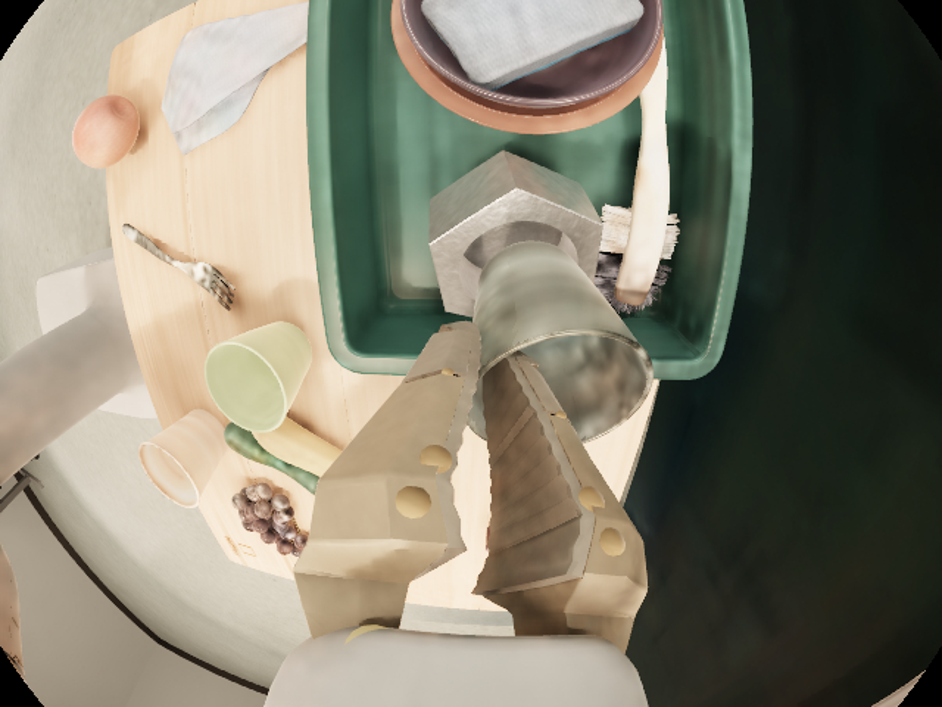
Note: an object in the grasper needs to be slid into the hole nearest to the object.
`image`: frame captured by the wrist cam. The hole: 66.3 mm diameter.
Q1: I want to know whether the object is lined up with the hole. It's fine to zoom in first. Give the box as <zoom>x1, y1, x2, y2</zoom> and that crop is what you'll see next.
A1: <zoom>270, 140, 590, 460</zoom>
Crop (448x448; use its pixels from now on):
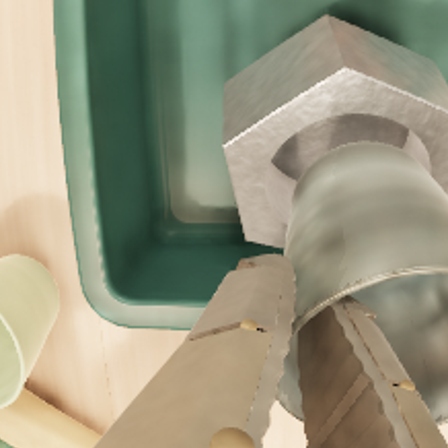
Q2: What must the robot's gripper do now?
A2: Swing the object's tail end 8° away from the viewer, pivoting on its leading end. Shift the object 3.0 mm to the left and 5.6 mm toward the viewer. Then push it straight in.
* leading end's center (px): (361, 200)
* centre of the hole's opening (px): (349, 183)
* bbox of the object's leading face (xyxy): [292, 140, 428, 252]
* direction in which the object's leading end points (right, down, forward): [-0.06, -0.72, 0.69]
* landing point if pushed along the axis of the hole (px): (359, 191)
